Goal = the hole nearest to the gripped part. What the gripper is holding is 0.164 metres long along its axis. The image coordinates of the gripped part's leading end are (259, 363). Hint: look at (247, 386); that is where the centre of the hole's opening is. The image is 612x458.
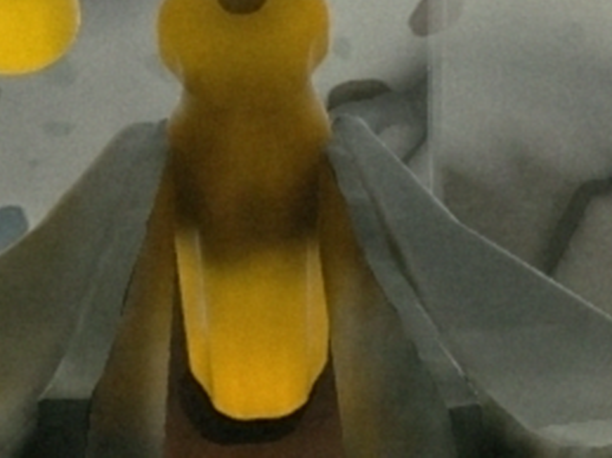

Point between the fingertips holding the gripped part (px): (246, 90)
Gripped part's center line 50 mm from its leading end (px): (247, 117)
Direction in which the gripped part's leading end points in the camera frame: [-0.01, 0.77, 0.64]
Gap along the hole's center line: 0.41 cm
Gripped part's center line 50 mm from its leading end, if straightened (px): (242, 56)
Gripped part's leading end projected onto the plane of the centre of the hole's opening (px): (260, 384)
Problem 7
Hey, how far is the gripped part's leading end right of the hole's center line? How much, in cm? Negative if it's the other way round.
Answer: 0.18
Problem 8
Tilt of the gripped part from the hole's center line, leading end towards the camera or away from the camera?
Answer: Away
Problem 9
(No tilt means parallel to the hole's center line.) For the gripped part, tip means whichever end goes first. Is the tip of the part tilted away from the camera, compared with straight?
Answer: Yes
